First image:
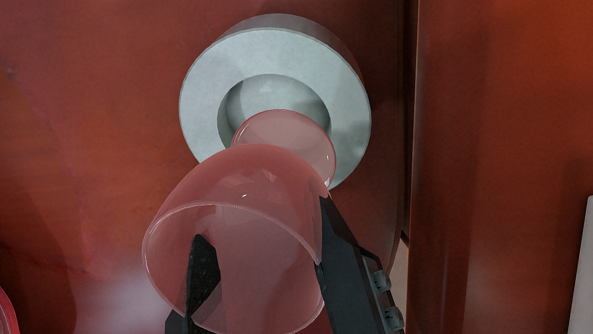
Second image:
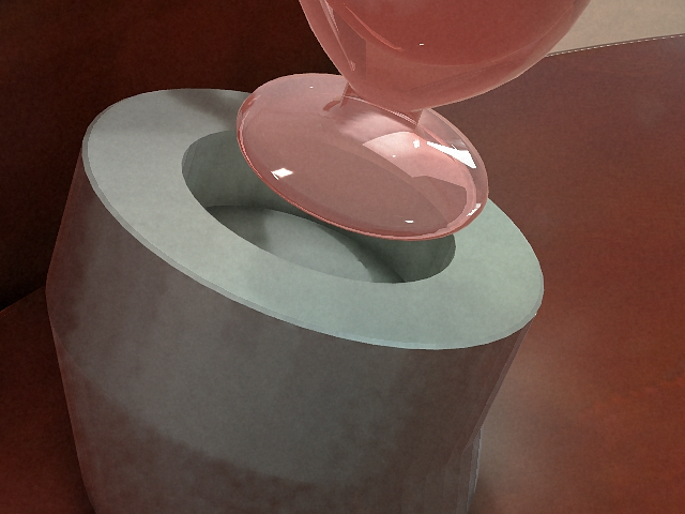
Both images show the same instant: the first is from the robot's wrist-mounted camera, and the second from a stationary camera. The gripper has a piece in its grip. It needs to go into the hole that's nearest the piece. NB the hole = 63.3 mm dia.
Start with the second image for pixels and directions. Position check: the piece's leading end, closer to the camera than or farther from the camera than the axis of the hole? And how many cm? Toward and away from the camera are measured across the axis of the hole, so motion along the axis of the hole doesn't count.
Farther, 1.52 cm
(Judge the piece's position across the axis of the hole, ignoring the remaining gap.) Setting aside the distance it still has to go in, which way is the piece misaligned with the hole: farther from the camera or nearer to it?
Farther
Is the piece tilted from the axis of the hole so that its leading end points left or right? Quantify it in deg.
Right, 1 deg
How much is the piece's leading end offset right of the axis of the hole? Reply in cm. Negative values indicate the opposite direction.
+0.53
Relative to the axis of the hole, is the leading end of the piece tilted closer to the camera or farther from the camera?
Farther
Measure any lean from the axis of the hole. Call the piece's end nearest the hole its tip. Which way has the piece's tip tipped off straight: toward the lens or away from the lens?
Away from the lens, by 9°.
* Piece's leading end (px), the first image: (283, 159)
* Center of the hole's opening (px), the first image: (273, 130)
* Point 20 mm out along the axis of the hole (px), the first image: (268, 149)
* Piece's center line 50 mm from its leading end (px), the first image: (260, 211)
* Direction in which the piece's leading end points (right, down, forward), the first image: [0.15, -0.46, 0.87]
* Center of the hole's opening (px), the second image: (321, 200)
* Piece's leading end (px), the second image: (361, 161)
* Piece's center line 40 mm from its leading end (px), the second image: (416, 8)
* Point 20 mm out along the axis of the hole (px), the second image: (350, 121)
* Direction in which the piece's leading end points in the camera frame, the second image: [-0.28, 0.76, 0.59]
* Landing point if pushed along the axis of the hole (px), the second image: (353, 182)
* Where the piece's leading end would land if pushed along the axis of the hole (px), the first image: (284, 153)
